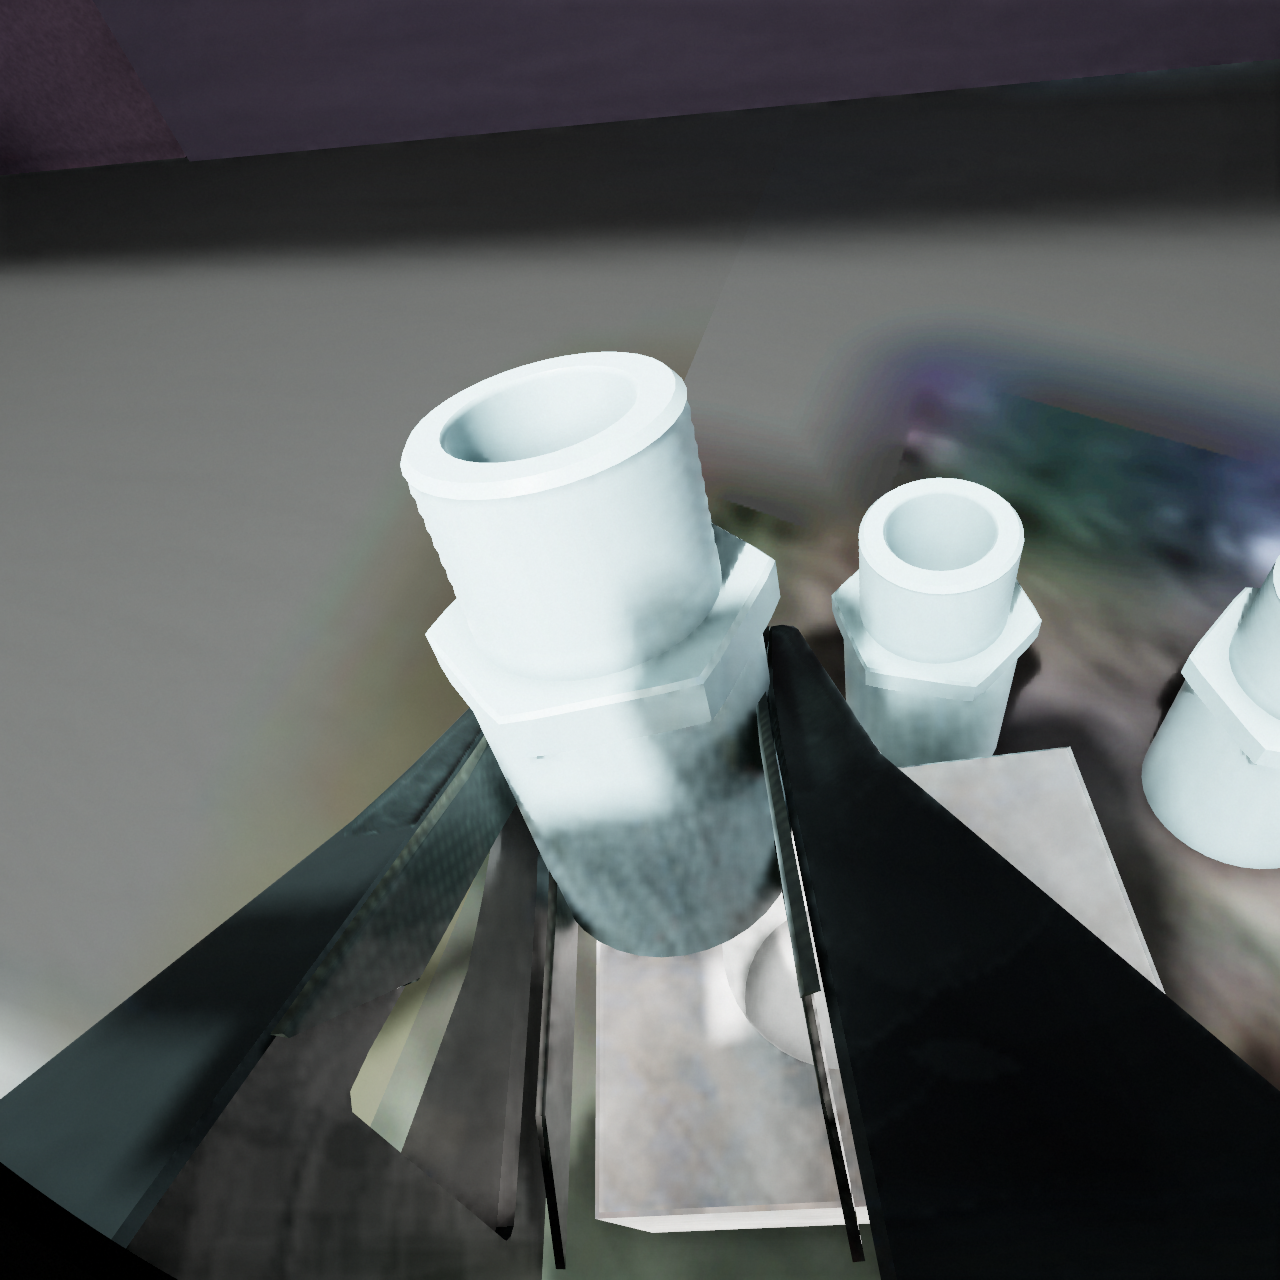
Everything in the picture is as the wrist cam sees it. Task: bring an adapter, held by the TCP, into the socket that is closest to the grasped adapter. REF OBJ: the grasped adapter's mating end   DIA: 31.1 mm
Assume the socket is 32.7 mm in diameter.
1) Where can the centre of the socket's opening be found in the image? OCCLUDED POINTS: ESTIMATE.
[834, 945]
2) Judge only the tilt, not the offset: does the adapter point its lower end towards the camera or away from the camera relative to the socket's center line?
Towards
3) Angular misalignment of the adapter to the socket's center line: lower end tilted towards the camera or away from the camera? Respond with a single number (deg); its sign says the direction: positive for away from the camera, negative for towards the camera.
-13
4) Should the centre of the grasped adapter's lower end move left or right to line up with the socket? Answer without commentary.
Right
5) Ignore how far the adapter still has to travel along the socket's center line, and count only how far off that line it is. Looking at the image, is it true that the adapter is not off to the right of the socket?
Yes
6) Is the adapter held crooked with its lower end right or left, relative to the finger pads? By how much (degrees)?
Left, 1°
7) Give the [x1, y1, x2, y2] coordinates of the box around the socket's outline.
[723, 840, 953, 1068]
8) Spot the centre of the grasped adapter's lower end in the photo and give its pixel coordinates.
[673, 847]
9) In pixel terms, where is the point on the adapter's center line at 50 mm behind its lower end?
[572, 520]
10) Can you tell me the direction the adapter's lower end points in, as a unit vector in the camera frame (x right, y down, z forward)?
[0.21, 0.76, 0.62]
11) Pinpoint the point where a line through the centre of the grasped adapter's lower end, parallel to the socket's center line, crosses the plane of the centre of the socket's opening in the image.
[703, 915]
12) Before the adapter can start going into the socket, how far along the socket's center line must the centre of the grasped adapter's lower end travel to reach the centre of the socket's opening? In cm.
2.61 cm
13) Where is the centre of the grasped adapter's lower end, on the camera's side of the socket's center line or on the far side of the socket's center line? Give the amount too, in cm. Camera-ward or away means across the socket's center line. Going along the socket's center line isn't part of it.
Far side, 0.90 cm
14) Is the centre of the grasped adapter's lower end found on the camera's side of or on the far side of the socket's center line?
Far side
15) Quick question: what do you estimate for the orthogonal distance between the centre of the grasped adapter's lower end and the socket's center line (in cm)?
1.97 cm
